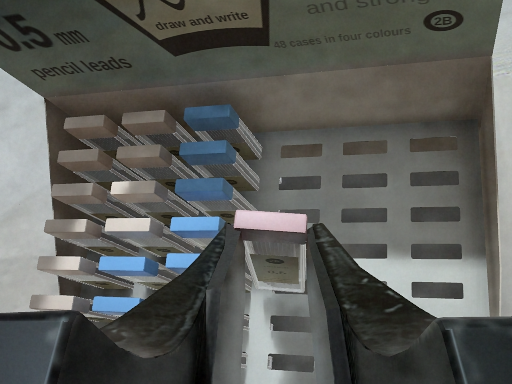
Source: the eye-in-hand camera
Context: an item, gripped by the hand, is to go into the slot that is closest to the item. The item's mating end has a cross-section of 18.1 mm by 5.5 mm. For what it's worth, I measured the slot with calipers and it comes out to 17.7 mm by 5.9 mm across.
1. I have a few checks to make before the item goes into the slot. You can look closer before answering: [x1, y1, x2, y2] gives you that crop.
[150, 160, 320, 330]
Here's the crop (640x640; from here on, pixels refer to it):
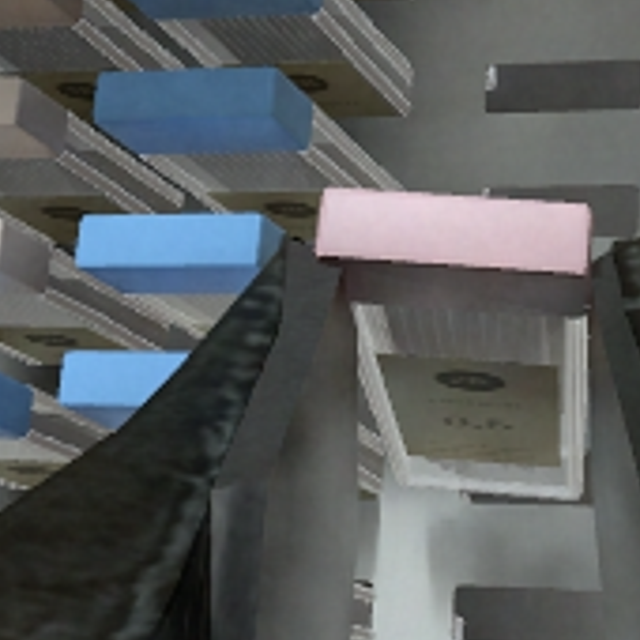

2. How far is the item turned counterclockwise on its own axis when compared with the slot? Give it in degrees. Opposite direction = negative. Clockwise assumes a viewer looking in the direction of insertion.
-1

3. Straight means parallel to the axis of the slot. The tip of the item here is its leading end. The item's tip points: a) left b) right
a

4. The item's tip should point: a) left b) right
b

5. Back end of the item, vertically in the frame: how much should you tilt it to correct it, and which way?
2°, down

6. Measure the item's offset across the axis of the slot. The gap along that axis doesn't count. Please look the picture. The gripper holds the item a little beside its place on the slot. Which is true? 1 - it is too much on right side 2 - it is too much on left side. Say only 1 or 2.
2

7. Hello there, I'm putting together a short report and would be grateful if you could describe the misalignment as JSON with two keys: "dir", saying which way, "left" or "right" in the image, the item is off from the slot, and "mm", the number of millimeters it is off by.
{"dir": "left", "mm": 3.0}

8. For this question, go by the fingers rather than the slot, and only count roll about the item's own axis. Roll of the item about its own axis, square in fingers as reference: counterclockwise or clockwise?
Clockwise

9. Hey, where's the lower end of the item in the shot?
(491, 467)

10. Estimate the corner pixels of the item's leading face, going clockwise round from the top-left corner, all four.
(402, 433), (584, 448), (581, 502), (397, 487)

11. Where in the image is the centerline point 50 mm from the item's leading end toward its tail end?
(468, 326)

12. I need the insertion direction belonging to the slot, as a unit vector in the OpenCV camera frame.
[0.30, 0.31, 0.90]

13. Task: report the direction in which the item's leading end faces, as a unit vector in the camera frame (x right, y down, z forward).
[0.07, 0.37, 0.93]

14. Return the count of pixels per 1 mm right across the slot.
9.5

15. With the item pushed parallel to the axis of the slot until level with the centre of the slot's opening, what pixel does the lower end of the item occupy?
(514, 482)

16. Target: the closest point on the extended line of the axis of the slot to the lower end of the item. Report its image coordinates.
(521, 461)

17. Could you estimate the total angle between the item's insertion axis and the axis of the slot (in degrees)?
13 deg
